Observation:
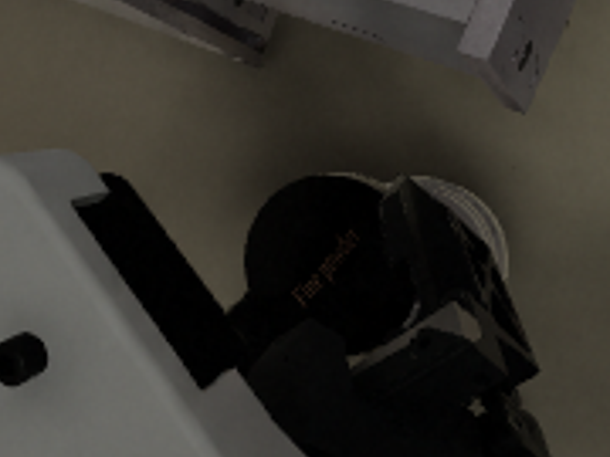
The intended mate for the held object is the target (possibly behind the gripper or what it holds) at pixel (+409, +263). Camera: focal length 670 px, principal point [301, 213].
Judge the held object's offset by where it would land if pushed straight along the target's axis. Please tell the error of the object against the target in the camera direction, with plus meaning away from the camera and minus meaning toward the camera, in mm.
+18.6 mm
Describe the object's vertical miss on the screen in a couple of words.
Too far up
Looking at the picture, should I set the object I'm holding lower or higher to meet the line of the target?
lower
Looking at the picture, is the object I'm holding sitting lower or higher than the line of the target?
higher
